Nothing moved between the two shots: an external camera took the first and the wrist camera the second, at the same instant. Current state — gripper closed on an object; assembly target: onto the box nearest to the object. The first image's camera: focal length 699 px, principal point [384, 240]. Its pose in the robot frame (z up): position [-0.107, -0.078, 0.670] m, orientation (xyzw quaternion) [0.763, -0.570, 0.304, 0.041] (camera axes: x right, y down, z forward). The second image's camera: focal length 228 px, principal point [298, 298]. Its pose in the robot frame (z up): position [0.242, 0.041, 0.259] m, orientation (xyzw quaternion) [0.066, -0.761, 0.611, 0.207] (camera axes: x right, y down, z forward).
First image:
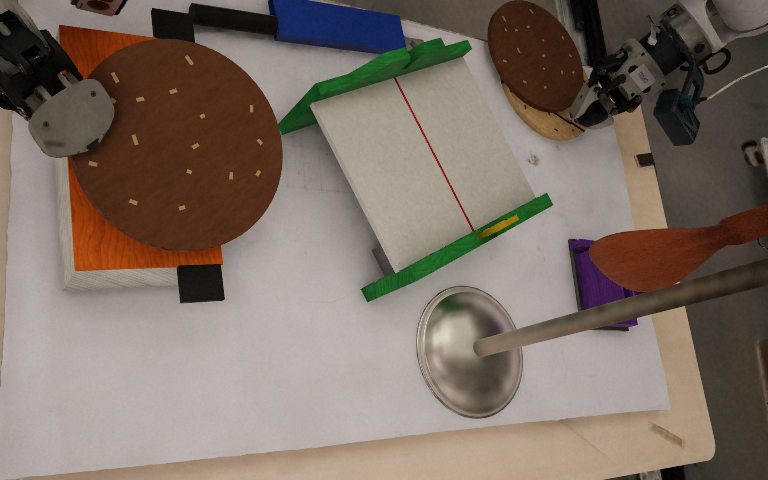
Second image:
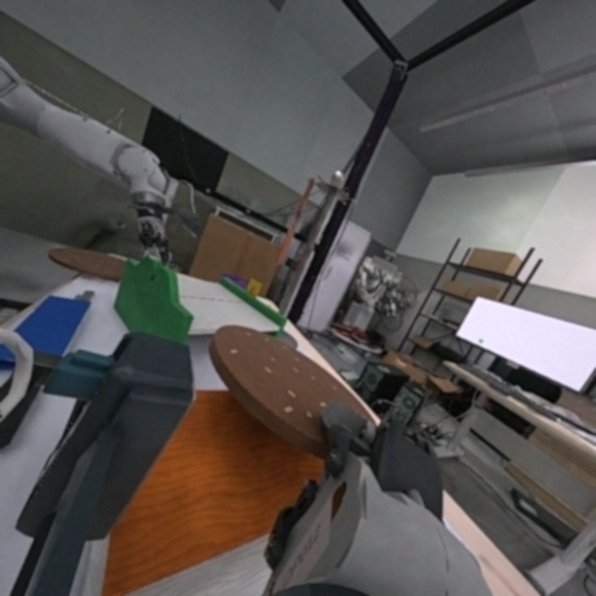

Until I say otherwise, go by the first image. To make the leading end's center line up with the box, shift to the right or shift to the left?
left

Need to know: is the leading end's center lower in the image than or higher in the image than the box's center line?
lower

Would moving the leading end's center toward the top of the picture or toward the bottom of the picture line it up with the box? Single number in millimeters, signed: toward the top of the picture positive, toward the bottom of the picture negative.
+10.5

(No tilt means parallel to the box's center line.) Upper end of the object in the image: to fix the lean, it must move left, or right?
left

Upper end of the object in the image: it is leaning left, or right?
right

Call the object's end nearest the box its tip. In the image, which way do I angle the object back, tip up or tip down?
Tip down

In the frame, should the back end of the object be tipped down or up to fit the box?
up

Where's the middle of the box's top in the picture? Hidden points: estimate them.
[142, 145]

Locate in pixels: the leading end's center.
[181, 146]

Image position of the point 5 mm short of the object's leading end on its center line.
[183, 145]

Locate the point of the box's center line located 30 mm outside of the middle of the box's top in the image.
[150, 131]

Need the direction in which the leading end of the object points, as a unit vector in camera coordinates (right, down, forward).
[-0.56, 0.09, 0.83]

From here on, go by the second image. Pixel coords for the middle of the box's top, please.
[274, 436]

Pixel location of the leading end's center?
[293, 382]

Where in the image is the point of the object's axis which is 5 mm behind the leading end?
[296, 378]

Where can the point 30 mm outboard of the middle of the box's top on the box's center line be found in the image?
[288, 407]

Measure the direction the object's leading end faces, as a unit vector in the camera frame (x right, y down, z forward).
[-0.53, 0.85, 0.02]

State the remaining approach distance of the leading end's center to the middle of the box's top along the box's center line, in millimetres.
37.2 mm

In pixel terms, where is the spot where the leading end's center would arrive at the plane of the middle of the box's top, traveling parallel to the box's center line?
[278, 415]

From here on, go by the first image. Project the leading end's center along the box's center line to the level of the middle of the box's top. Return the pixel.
[169, 163]
